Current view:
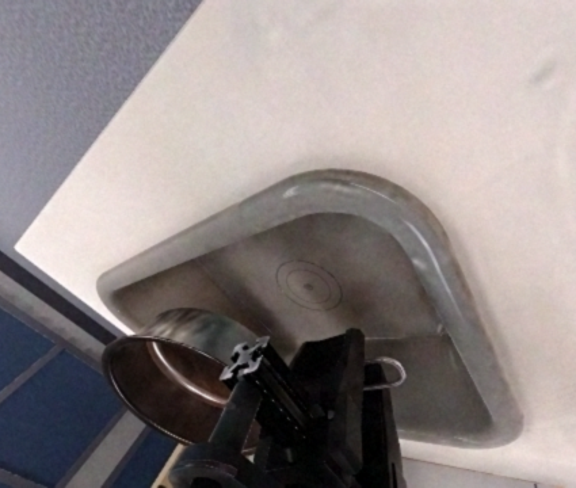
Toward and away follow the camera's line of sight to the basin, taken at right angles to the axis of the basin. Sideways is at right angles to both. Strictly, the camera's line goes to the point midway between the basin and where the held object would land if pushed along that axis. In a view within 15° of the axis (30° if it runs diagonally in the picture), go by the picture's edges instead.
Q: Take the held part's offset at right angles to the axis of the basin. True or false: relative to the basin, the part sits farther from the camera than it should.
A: True
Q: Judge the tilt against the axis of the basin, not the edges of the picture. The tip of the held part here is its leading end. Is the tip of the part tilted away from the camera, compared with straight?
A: Yes
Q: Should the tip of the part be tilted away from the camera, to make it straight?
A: No
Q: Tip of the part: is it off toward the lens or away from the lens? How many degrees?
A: Away from the lens, 11°
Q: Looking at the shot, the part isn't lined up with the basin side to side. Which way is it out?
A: Left
